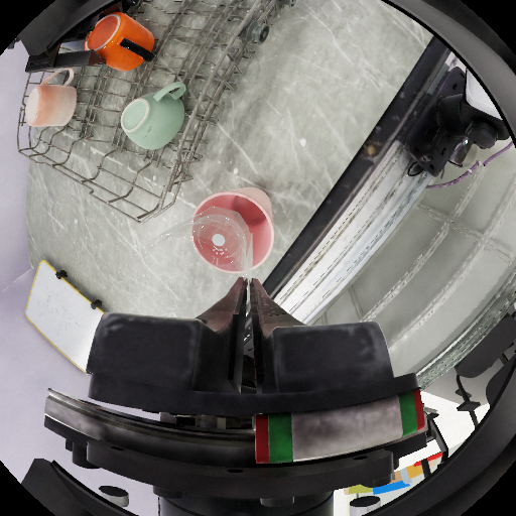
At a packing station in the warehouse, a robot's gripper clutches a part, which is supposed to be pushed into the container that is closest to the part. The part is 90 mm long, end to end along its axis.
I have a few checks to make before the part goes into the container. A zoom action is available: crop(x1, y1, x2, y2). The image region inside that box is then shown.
crop(120, 160, 280, 320)
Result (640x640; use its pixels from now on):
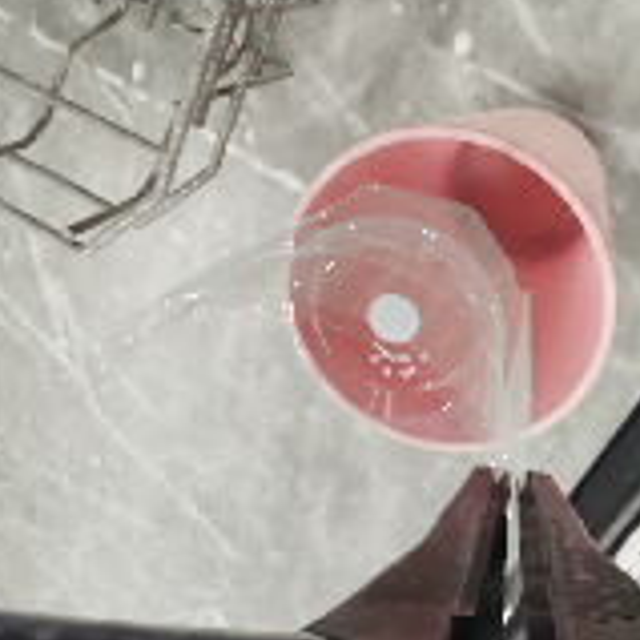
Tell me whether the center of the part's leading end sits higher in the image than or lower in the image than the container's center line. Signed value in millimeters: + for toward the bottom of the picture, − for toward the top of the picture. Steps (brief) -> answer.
Leading end at [399, 308], container at [440, 299]
Gap along the axis ≈ 3.2 mm
Pushed straight in, it lands at [403, 304]
Its miss has a component of 6.2 px toward the bottom of the picture
Scale that way ≈ 3.73 px/mm
Offset = 6.2 / 3.73 = 1.7 mm
Answer: 1.7
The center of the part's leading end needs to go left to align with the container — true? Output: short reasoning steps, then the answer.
Leading end at [399, 308], container at [440, 299]
Gap along the axis ≈ 3.2 mm
Pushed straight in, it lands at [403, 304]
Its miss has a component of 37.2 px left
Scale that way ≈ 3.82 px/mm
Offset = 37.2 / 3.82 = 9.7 mm
Answer: No
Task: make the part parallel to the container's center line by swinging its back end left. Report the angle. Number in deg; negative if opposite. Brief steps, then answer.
Leading end at [399, 308]
50 mm back along its center line: [343, 406]
If it were straight, that would be at [328, 396]
The difference has a component of 13.5 px right
At about 4.6 px/mm, that's 13.5 / 4.6 = 2.9 mm
Its back end leans asin(2.9 / 50) = 3° that way, so its leading end points left
Answer: 3
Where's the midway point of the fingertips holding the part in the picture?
[513, 462]
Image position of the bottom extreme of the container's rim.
[448, 443]
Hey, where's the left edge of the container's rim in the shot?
[289, 294]
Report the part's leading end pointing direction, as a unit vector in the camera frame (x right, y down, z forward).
[0.08, -0.47, 0.88]
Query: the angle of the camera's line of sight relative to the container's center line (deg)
25
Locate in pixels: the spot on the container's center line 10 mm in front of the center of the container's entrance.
[429, 314]
